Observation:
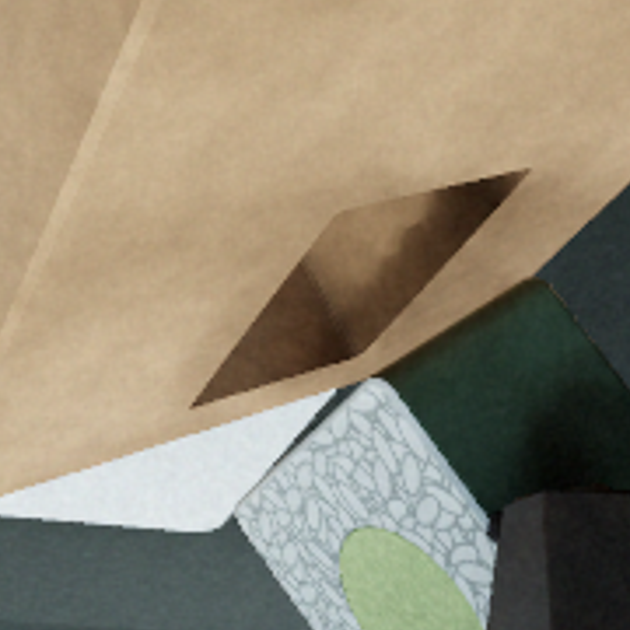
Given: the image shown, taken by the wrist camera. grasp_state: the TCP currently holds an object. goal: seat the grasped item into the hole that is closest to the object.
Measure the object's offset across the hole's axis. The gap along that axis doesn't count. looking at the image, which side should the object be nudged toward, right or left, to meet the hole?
right
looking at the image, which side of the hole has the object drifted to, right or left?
left
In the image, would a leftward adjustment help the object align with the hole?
No
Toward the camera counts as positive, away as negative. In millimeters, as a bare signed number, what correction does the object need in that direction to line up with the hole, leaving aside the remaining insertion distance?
-11
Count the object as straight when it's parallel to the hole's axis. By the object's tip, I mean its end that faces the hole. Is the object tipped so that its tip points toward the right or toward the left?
Its tip points toward the left.
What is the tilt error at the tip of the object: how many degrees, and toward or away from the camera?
9° toward the camera
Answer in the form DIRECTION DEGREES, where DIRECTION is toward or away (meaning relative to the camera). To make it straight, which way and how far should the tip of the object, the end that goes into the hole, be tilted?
away 9
